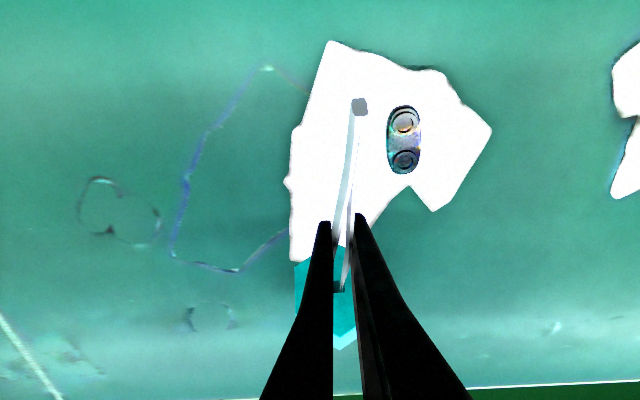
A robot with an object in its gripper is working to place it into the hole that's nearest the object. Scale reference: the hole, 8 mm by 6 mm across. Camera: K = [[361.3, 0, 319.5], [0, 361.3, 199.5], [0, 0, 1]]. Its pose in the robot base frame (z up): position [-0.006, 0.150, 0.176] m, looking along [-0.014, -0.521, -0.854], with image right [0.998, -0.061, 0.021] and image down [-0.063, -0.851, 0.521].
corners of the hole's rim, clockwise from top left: (327, 281), (344, 280), (345, 292), (328, 293)
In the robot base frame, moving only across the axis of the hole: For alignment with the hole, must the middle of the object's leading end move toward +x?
yes
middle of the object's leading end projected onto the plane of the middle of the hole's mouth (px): (334, 297)
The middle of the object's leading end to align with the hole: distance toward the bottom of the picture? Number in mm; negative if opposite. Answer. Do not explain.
-5
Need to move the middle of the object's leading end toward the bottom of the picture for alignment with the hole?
no
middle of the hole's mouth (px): (336, 286)
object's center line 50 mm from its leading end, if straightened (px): (333, 249)
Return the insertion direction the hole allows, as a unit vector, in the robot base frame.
[0.00, -0.87, -0.49]
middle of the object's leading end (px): (334, 290)
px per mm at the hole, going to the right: 2.1
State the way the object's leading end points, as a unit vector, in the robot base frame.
[-0.05, -0.87, -0.49]
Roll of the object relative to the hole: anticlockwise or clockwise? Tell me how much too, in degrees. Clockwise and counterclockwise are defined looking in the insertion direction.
0°
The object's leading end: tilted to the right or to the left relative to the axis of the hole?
left
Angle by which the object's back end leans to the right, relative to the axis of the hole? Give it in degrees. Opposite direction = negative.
+3
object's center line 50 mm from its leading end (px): (340, 249)
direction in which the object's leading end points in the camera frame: [0.00, 0.49, 0.87]
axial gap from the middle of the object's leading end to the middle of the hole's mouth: 12 mm
